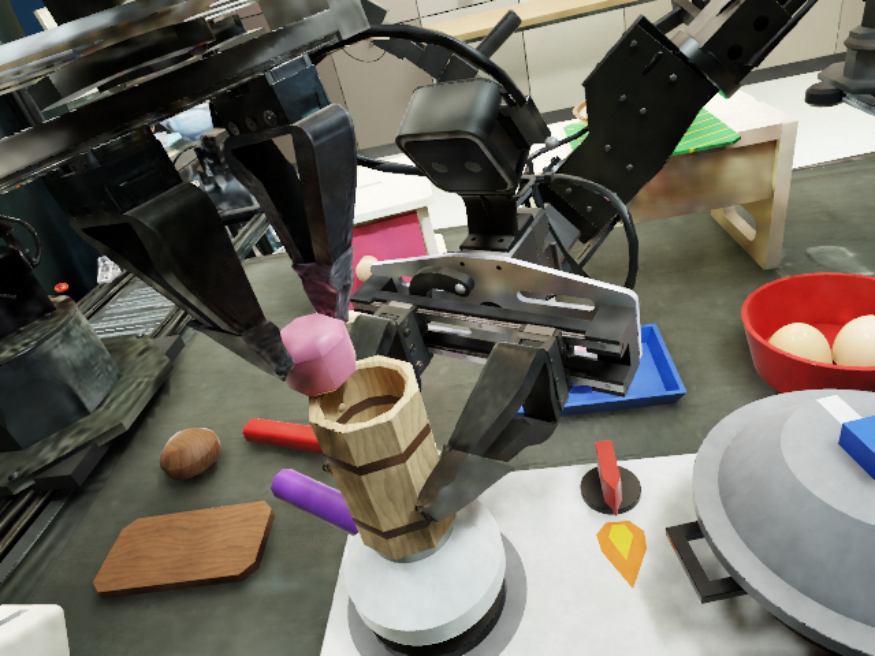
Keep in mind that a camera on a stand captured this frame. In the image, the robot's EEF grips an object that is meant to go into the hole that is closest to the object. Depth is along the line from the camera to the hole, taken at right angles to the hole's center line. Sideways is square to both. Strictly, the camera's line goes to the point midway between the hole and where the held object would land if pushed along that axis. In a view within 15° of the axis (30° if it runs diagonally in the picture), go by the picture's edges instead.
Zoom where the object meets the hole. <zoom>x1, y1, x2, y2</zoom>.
<zoom>200, 250, 440, 490</zoom>
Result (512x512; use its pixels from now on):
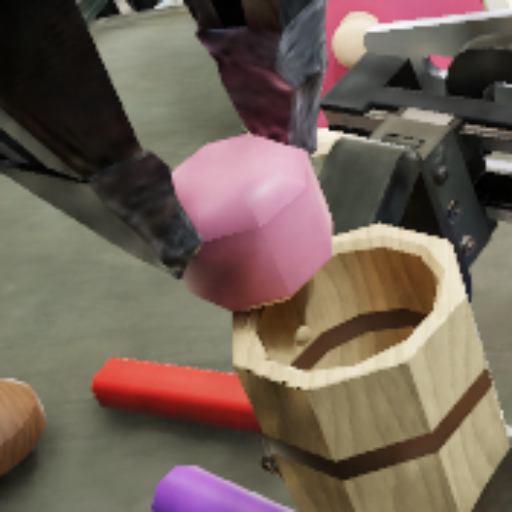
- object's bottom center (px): (269,272)
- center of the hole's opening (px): (346,300)
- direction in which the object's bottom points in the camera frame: [0.21, 0.78, 0.59]
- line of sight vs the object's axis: 52.7°
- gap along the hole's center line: 2 mm
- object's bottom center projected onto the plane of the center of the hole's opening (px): (273,280)
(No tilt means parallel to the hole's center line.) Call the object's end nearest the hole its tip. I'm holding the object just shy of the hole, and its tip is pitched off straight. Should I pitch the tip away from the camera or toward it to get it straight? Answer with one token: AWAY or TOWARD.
TOWARD
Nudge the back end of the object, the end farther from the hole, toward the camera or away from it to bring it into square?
Away from it
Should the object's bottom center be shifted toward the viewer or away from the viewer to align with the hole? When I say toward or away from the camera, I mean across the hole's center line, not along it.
toward
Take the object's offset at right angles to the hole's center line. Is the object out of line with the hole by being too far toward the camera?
No
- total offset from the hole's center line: 18 mm
